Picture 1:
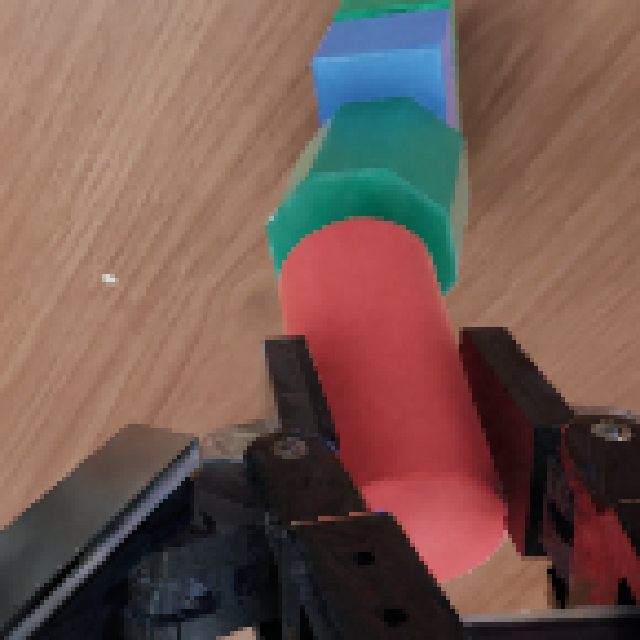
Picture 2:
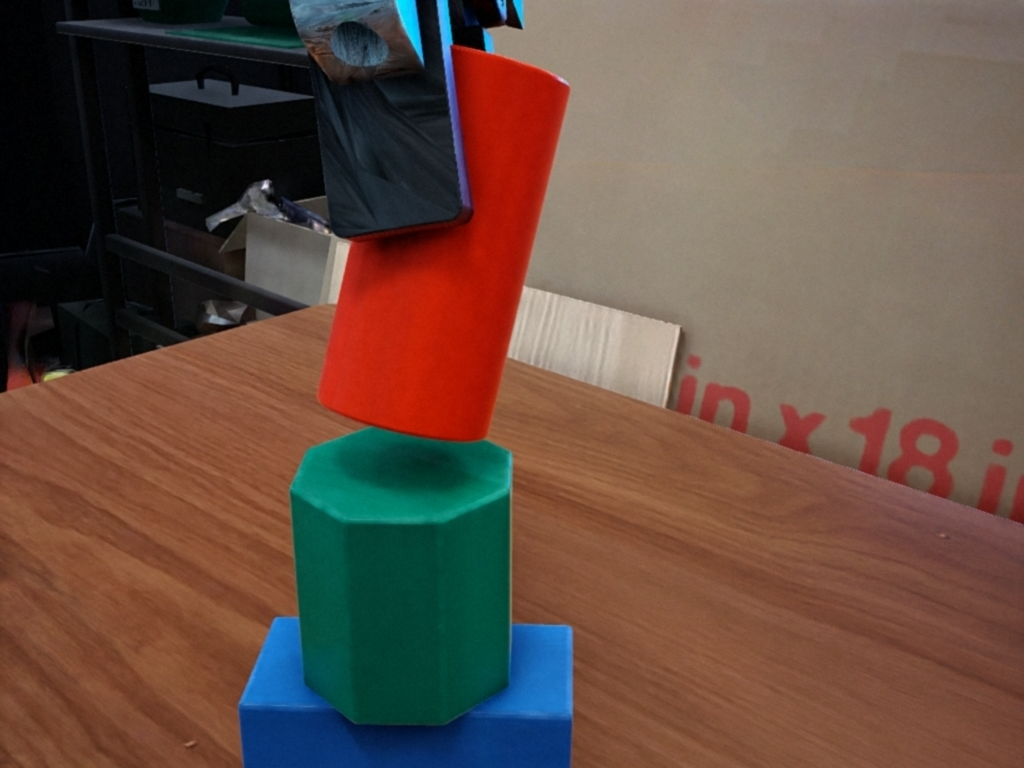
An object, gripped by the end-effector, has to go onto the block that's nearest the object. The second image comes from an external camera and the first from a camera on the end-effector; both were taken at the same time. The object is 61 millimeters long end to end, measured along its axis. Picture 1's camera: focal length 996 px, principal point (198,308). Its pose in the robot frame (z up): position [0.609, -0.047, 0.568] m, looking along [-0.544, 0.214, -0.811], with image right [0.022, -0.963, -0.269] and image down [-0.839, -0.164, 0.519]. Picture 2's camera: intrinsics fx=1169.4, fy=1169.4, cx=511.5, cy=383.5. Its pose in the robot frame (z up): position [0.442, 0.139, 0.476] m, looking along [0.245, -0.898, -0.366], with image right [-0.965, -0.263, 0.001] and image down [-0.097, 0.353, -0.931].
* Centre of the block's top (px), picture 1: (359,255)
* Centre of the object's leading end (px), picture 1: (354,277)
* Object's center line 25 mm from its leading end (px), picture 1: (374,368)
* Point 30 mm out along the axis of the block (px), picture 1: (336,334)
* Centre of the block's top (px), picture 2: (403,467)
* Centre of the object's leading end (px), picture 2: (402,418)
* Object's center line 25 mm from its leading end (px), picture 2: (435,275)
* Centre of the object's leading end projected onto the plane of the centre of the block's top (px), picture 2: (403,466)
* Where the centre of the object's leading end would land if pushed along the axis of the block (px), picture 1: (360,255)
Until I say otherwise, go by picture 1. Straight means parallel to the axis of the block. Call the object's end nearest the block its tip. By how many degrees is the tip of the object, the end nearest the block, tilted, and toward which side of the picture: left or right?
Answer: 18° to the left
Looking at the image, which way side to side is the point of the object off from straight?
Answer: Left
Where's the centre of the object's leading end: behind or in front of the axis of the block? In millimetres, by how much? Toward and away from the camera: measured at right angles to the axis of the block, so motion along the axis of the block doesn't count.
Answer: 0.1 mm in front
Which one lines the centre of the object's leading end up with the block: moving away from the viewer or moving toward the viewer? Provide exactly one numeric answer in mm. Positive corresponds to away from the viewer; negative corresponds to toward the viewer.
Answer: 0.1
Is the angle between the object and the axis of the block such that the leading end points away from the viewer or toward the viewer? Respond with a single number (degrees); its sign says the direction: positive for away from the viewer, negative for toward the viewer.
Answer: -7
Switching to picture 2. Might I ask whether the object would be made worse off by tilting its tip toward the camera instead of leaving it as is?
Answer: Yes
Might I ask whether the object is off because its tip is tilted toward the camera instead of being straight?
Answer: Yes
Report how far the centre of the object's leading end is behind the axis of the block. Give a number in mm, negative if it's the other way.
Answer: 0.3
